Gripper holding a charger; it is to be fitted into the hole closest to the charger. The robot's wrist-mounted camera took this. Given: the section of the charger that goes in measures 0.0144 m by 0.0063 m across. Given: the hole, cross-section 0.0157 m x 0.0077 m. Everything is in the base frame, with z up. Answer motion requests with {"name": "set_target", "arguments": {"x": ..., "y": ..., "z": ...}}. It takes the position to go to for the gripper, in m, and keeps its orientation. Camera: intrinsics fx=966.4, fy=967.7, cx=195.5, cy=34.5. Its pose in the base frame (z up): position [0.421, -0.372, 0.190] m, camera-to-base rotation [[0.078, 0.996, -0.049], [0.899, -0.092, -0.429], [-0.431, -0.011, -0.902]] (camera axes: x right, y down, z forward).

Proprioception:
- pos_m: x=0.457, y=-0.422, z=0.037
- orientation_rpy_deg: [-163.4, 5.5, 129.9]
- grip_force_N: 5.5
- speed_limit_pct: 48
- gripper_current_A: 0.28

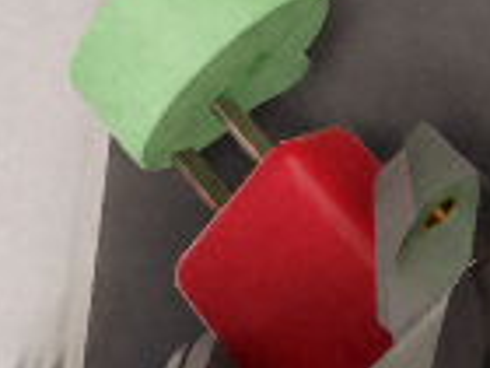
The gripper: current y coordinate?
-0.422
